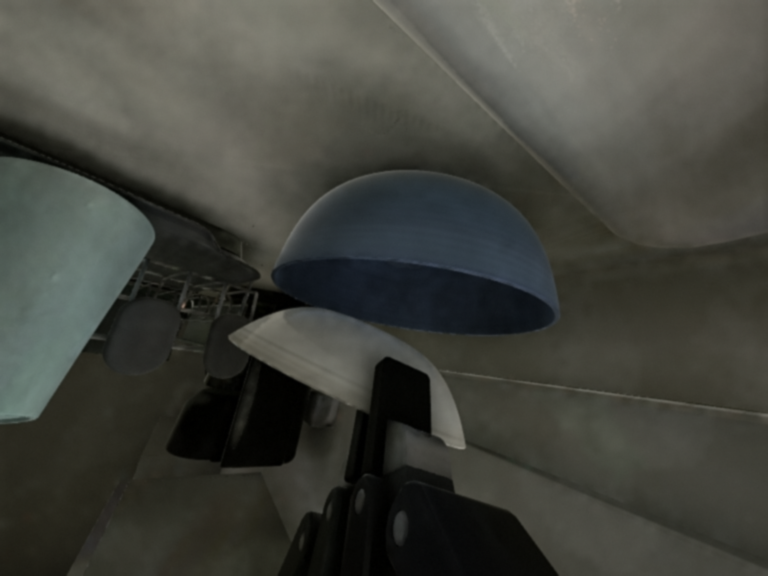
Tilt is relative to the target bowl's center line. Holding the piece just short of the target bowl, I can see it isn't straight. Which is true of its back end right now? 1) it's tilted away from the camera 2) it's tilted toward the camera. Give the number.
2
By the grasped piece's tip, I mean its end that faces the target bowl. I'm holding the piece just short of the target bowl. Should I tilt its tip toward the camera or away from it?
Toward the camera.
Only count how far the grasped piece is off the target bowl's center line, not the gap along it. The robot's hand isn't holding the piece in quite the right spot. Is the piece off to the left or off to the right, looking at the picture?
It's off to the left.
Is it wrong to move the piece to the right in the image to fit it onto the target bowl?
No
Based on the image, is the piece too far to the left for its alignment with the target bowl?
Yes
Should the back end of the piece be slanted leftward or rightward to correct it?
It should be slanted rightward.
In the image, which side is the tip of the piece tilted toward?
Right
